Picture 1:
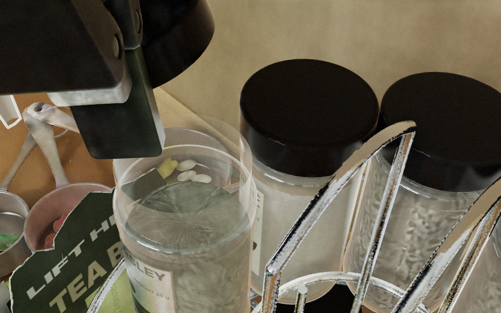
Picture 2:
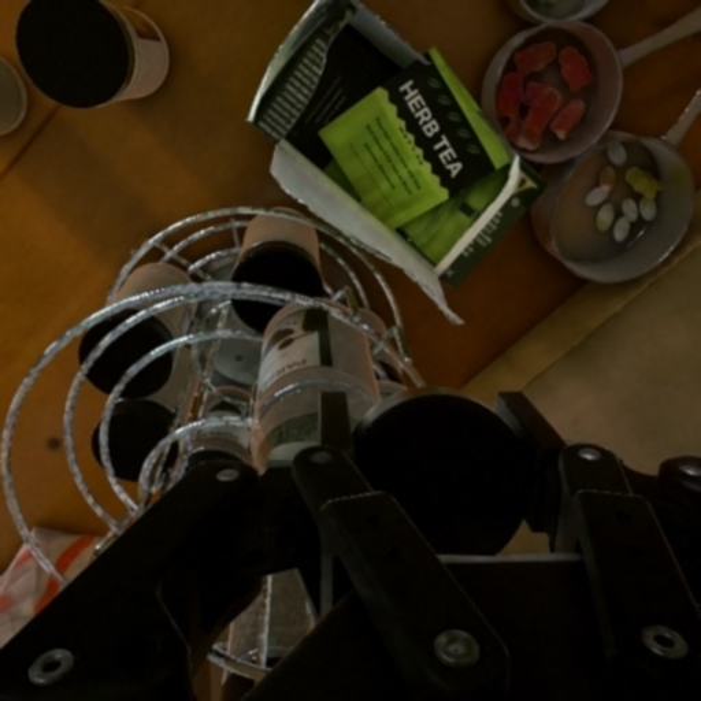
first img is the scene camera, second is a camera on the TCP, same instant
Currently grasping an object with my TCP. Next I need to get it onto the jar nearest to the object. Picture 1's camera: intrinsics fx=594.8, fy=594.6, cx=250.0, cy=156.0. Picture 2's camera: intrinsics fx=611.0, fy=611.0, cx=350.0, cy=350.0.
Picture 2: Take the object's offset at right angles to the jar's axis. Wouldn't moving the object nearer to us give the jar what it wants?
No
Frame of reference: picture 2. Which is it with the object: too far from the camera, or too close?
Too close to the camera, 8.2 mm.
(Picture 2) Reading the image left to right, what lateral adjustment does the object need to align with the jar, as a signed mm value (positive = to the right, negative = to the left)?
-28.5 mm
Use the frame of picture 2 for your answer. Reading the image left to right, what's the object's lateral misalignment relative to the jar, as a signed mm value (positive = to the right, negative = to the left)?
+28.5 mm
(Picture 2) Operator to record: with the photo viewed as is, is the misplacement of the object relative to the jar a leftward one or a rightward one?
Rightward
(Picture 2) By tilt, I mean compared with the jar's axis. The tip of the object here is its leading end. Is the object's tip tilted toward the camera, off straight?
No.
